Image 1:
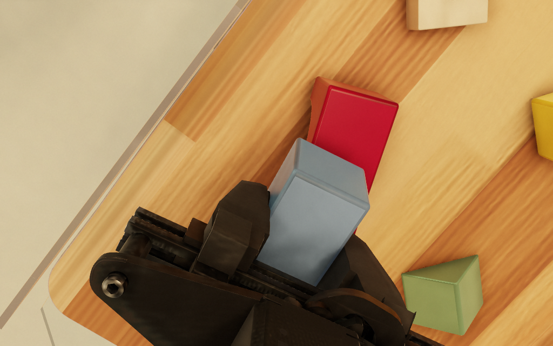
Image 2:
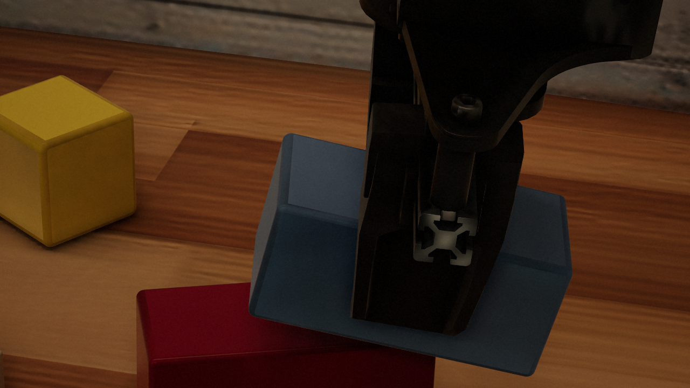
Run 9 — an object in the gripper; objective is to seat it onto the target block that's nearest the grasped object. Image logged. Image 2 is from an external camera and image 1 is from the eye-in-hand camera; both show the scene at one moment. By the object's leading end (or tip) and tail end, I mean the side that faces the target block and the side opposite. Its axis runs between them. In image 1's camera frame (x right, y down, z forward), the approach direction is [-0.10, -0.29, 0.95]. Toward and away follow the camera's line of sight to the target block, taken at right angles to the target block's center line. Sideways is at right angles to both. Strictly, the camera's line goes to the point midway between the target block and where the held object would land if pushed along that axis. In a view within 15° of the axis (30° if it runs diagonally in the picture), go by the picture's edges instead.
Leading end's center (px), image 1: (293, 214)
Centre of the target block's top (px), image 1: (341, 168)
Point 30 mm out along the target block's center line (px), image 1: (362, 193)
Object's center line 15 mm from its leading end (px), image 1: (291, 236)
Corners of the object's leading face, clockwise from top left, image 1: (298, 134), (365, 168), (290, 282), (230, 255)
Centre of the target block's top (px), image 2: (284, 313)
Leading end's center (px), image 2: (391, 308)
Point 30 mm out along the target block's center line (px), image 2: (285, 188)
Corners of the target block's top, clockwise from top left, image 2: (134, 287), (410, 267), (438, 339), (148, 362)
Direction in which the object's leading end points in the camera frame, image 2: [-0.25, 0.80, 0.55]
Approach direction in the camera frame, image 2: [-0.02, 0.88, 0.48]
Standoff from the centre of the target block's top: 0.0088 m
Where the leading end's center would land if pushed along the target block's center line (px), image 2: (389, 345)
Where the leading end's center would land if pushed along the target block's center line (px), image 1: (290, 206)
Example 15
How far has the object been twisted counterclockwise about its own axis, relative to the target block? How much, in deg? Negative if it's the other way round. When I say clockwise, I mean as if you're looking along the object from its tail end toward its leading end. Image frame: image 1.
-11
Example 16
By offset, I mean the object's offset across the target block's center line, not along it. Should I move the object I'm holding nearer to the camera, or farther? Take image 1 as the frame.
I should move it nearer.
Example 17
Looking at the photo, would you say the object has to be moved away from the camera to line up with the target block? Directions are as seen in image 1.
No
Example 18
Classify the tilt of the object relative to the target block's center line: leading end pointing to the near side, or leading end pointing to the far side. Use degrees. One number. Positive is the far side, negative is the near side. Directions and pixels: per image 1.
-3
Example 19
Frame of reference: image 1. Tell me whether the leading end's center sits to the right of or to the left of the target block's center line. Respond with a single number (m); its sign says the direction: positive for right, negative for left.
-0.0249
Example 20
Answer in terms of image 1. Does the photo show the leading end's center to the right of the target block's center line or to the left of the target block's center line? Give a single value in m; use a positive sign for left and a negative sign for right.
+0.0249
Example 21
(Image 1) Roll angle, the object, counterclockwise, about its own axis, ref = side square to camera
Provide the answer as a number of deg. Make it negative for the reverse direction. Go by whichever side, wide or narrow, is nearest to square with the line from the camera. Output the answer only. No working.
-22
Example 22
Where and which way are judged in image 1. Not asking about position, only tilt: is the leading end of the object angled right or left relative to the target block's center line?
Right
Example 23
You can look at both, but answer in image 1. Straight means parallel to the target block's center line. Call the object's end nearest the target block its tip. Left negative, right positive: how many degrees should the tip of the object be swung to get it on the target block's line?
-14°
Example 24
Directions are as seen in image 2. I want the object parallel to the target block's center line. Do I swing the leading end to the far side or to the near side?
Near side
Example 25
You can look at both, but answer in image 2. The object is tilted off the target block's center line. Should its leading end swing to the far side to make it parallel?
No
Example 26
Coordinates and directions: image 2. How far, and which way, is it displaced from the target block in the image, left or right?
22.3 mm right
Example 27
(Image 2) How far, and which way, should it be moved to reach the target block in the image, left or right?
22.3 mm left
